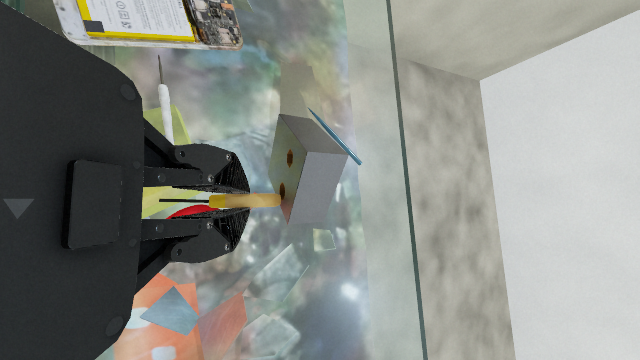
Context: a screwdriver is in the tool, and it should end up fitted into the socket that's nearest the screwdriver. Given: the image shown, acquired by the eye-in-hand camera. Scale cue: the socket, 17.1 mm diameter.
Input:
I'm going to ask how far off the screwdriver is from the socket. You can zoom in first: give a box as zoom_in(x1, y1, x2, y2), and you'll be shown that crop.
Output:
zoom_in(210, 160, 310, 260)
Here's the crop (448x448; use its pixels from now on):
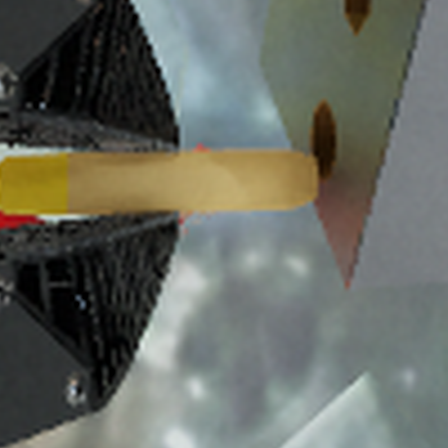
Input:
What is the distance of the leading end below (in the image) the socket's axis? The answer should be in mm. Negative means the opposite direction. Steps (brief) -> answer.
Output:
Leading end at [311, 179], socket at [323, 141]
Gap along the axis ≈ 3.6 mm
Pushed straight in, it lands at [327, 178]
Its miss has a component of 37.5 px down in the image
Scale that way ≈ 4.49 px/mm
Offset = 37.5 / 4.49 = 8.4 mm
Final answer: 8.4
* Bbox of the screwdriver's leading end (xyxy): [304, 154, 319, 203]
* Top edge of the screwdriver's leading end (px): [311, 154]
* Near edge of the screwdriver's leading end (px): [319, 179]
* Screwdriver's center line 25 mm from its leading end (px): [194, 181]
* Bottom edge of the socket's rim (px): [323, 179]
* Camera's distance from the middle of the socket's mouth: 22.1 cm
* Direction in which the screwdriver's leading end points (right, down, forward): [0.89, 0.02, 0.46]
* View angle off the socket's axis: 72 deg
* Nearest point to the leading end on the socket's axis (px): [307, 141]
